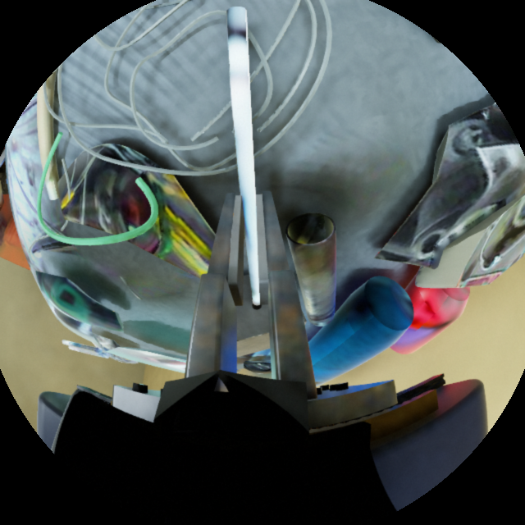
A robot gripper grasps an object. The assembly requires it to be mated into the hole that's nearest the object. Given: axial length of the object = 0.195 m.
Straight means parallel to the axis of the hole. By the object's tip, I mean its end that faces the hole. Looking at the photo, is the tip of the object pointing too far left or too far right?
It's pointing too far right.
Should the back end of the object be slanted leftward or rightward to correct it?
It should be slanted rightward.
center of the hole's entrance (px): (256, 305)
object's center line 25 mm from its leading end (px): (255, 285)
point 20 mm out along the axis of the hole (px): (256, 292)
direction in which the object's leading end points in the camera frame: [0.03, 0.68, 0.73]
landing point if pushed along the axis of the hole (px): (257, 302)
